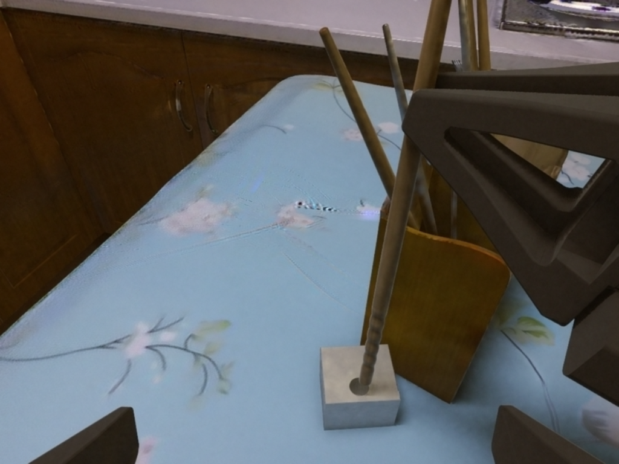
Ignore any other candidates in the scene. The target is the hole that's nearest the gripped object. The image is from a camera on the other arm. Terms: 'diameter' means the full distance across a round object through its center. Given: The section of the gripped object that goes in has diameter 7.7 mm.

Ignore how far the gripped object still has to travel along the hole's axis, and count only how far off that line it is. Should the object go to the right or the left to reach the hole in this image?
The left
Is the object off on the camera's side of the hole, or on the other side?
the camera's side
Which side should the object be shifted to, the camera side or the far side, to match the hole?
The far side, 2 mm.
